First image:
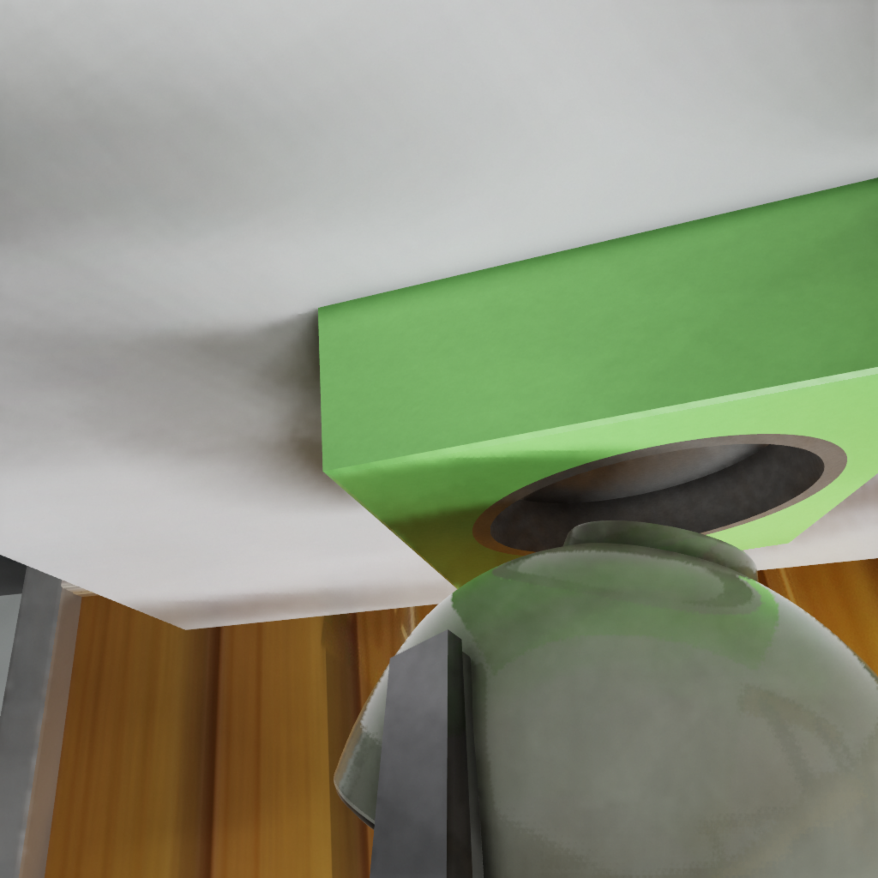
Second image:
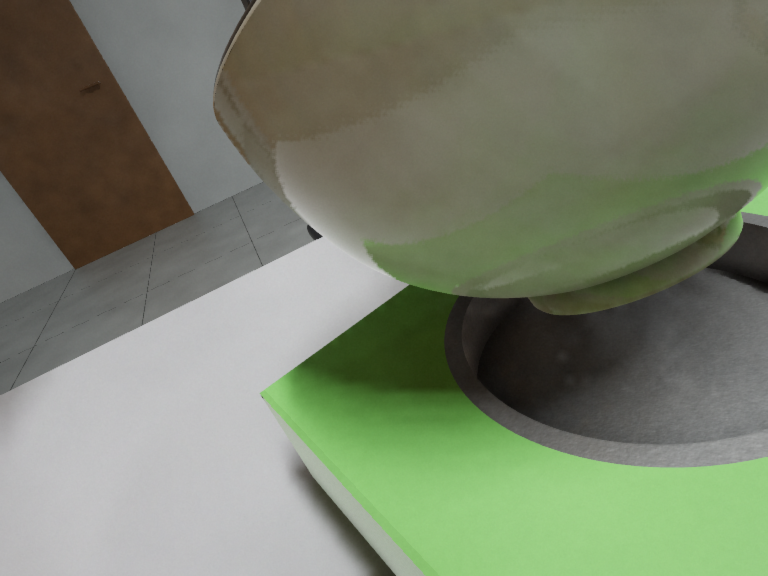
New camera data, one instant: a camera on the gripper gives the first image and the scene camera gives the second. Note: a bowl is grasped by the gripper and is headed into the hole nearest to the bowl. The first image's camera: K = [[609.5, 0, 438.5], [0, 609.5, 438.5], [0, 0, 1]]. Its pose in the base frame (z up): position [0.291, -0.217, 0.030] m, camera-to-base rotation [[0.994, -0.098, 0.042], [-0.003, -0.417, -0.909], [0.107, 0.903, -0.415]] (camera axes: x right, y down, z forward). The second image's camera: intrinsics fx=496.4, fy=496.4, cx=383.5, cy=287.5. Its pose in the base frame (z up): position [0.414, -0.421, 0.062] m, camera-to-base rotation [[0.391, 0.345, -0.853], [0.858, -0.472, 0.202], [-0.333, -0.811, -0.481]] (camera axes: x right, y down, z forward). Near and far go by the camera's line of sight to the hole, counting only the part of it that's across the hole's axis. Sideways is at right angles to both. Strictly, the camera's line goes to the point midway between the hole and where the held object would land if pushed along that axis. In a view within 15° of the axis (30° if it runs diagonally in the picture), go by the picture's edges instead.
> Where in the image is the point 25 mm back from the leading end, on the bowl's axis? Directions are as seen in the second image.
[575, 155]
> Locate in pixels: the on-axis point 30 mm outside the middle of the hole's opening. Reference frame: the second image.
[617, 173]
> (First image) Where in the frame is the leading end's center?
[657, 550]
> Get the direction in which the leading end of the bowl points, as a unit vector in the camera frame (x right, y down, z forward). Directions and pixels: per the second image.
[0.49, 0.86, 0.15]
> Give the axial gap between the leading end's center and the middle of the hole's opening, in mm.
9.7
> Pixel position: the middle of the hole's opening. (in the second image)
[632, 302]
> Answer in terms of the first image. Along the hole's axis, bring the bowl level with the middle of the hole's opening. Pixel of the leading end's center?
[646, 510]
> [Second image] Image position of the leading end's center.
[628, 264]
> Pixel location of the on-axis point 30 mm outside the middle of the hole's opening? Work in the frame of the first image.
[681, 642]
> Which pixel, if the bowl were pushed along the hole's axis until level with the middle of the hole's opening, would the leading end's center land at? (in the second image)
[632, 302]
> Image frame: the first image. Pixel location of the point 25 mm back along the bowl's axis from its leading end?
[642, 661]
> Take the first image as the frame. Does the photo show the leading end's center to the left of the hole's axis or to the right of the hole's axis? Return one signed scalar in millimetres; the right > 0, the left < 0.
0.0
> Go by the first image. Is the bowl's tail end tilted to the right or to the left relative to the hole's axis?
left
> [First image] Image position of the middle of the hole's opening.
[646, 510]
